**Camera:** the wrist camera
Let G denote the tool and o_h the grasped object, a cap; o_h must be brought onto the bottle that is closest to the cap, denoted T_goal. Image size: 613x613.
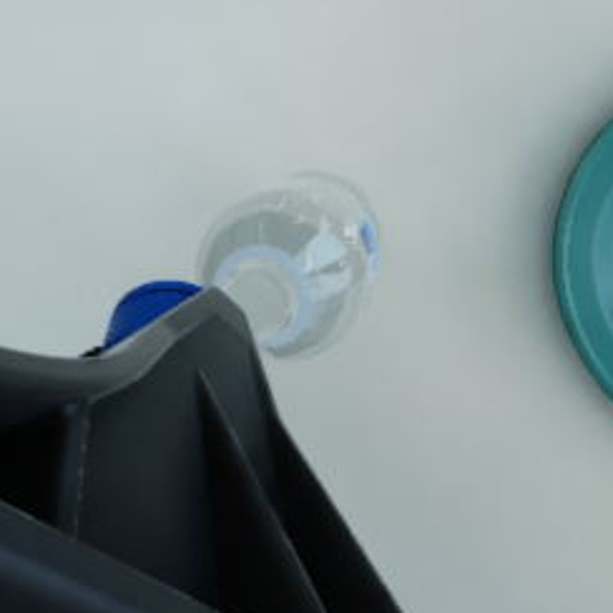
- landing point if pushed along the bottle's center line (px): (232, 280)
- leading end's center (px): (175, 332)

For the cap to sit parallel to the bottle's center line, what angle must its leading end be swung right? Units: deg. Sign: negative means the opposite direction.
+10
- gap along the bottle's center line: 48.0 mm

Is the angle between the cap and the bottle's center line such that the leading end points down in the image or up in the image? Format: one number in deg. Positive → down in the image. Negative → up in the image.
-24
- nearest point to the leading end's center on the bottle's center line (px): (199, 368)
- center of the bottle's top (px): (251, 307)

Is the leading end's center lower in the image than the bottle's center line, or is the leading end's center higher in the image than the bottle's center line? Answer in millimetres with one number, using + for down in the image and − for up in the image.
-7.5
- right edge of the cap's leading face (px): (241, 331)
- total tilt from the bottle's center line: 27 degrees
